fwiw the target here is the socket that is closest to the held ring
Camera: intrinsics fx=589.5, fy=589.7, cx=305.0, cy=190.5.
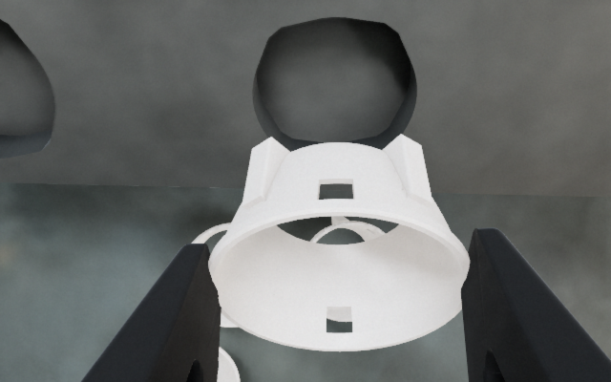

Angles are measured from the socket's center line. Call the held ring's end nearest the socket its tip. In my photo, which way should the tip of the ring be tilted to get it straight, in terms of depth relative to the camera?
Away from the camera
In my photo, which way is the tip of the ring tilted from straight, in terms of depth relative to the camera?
Toward the camera
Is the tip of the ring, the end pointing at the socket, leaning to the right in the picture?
Yes
